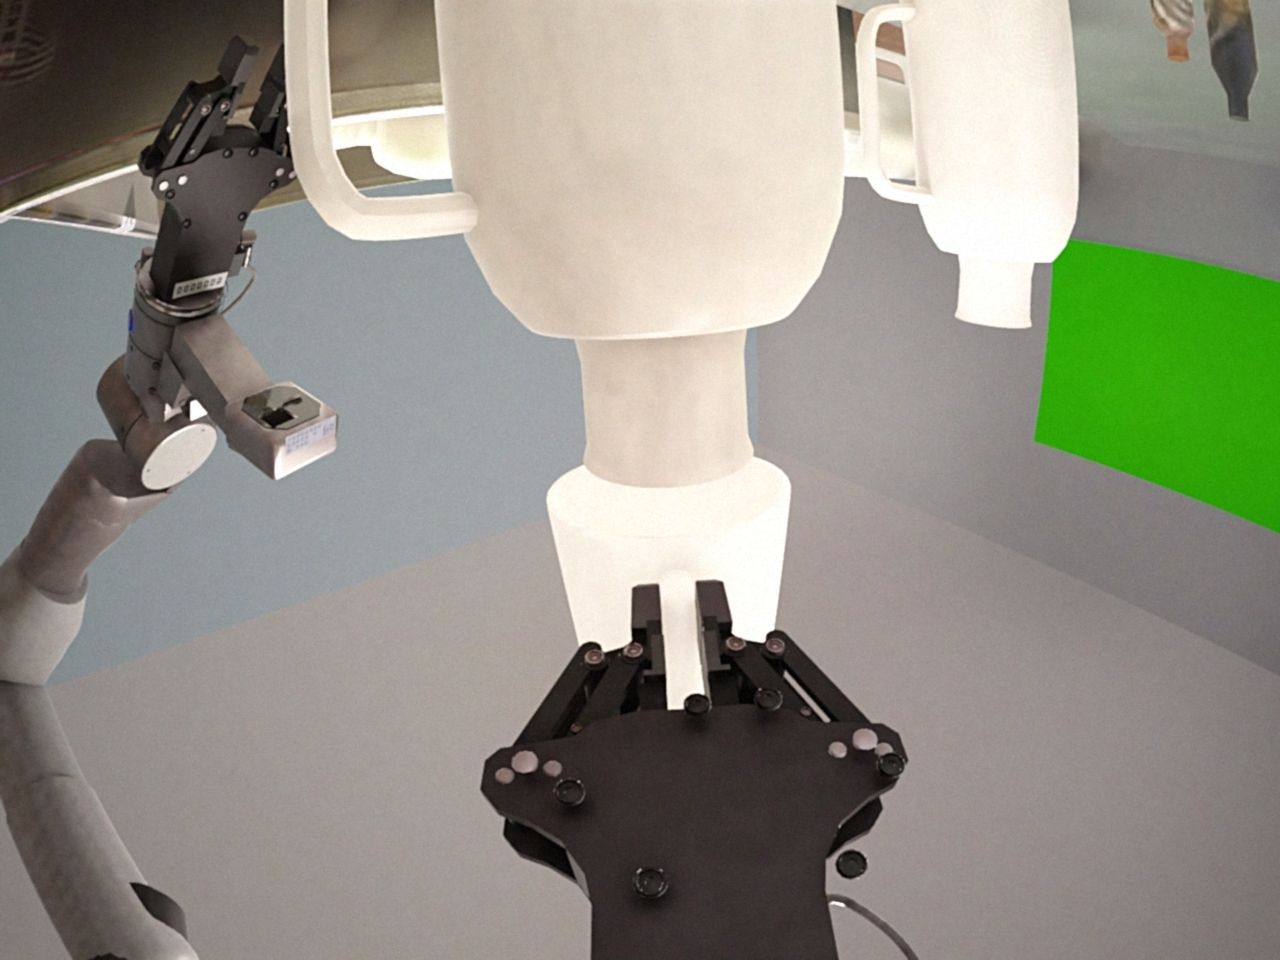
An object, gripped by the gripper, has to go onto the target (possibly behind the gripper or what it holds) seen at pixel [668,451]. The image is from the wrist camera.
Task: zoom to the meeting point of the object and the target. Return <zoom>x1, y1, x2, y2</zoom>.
<zoom>500, 340, 860, 700</zoom>
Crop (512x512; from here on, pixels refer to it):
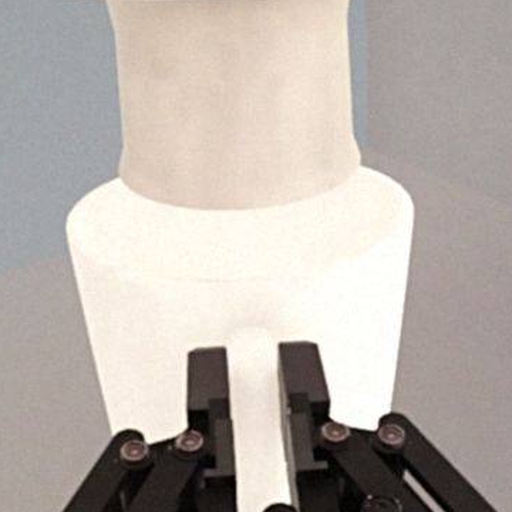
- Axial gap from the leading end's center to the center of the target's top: 13.7 mm

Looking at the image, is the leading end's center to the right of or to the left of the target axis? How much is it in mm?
Left, 0.7 mm

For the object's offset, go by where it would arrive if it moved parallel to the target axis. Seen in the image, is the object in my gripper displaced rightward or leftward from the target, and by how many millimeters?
Leftward, 0.7 mm
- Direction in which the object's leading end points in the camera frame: [-0.07, -0.93, -0.35]
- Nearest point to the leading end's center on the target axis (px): (241, 206)
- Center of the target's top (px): (238, 158)
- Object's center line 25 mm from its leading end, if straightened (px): (243, 288)

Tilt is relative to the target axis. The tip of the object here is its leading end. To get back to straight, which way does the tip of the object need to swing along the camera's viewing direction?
Toward the camera

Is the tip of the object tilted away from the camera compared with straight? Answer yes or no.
yes
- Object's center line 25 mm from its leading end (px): (243, 291)

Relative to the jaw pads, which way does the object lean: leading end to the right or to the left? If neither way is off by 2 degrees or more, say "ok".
ok

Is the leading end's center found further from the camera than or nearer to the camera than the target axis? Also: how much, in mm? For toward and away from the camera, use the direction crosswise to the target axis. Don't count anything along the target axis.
Further, 0.5 mm
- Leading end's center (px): (239, 206)
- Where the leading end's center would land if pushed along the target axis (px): (236, 158)
